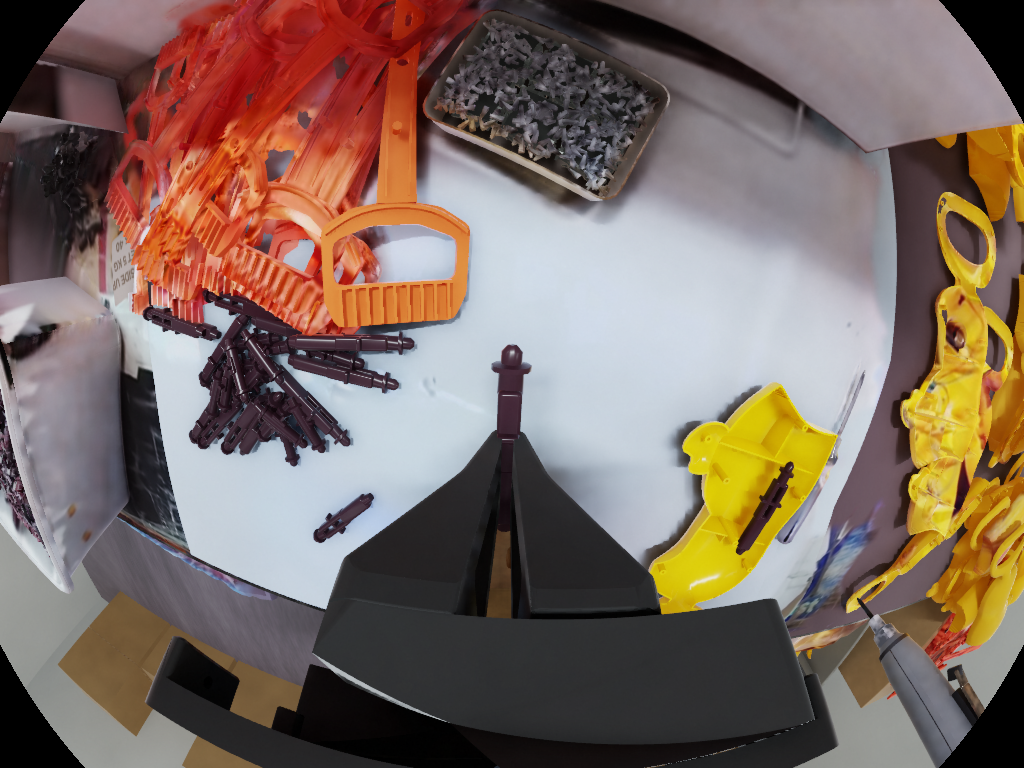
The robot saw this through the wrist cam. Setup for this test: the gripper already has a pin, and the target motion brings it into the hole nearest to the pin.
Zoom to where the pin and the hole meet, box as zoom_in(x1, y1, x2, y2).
zoom_in(380, 410, 570, 600)
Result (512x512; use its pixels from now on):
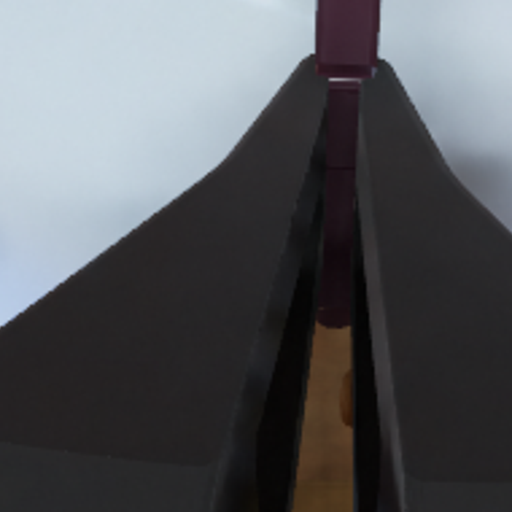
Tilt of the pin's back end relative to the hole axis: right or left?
right
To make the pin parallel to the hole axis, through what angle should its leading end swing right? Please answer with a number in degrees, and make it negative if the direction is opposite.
6
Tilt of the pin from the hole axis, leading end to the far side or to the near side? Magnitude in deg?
far side, 1°
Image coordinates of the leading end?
[335, 317]
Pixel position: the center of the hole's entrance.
[376, 396]
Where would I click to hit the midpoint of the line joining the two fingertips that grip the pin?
[345, 96]
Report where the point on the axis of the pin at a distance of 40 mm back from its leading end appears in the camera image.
[347, 46]
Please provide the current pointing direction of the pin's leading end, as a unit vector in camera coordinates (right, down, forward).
[-0.04, 0.94, 0.33]
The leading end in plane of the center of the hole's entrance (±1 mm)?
no
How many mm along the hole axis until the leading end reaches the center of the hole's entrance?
14.9 mm
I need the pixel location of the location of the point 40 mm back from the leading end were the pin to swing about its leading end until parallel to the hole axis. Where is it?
[313, 44]
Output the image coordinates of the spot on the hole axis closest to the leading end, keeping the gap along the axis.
[371, 315]
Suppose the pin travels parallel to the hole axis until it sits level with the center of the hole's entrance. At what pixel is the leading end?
[342, 397]
